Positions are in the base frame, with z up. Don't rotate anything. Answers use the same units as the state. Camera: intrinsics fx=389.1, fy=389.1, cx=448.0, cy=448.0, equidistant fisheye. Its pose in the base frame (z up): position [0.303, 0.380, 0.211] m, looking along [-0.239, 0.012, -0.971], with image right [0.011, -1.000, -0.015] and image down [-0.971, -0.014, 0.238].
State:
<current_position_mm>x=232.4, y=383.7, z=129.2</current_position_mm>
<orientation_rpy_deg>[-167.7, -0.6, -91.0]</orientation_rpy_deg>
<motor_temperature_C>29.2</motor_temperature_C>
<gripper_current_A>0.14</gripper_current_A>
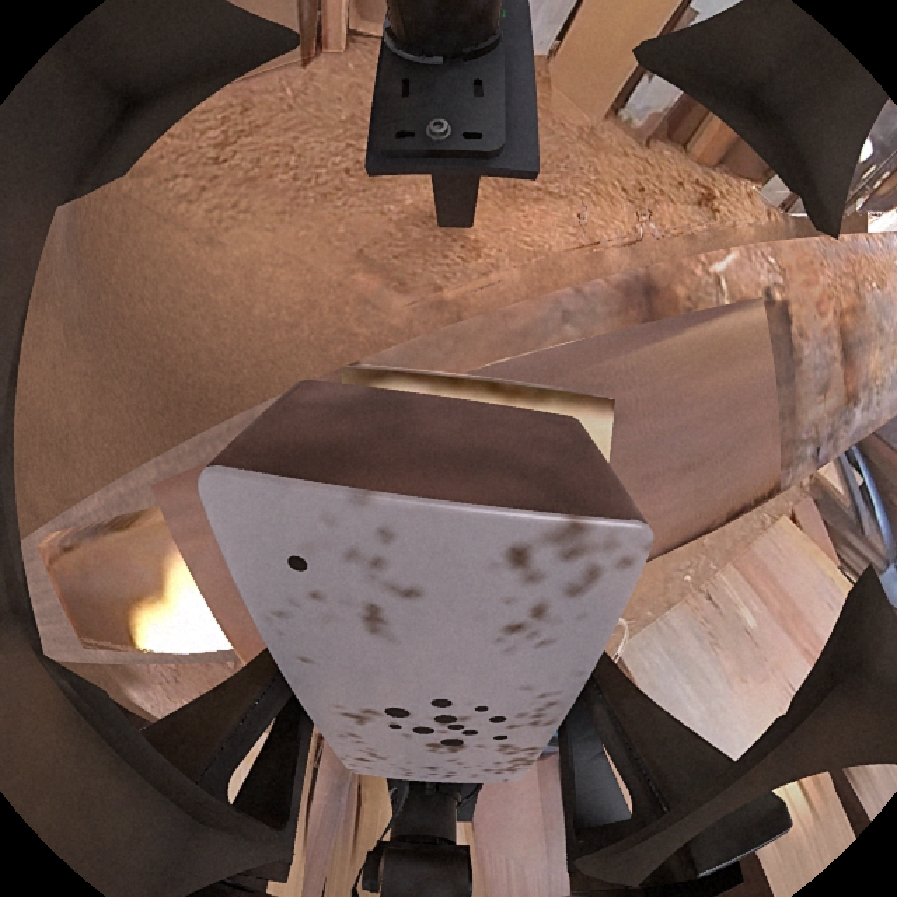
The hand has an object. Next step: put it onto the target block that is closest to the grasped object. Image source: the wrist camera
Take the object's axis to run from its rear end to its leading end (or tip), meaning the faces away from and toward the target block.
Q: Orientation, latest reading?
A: [-167.7, -0.6, -91.0]

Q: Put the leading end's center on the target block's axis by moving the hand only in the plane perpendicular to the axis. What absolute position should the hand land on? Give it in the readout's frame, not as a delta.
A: x=224.4, y=370.5, z=129.2
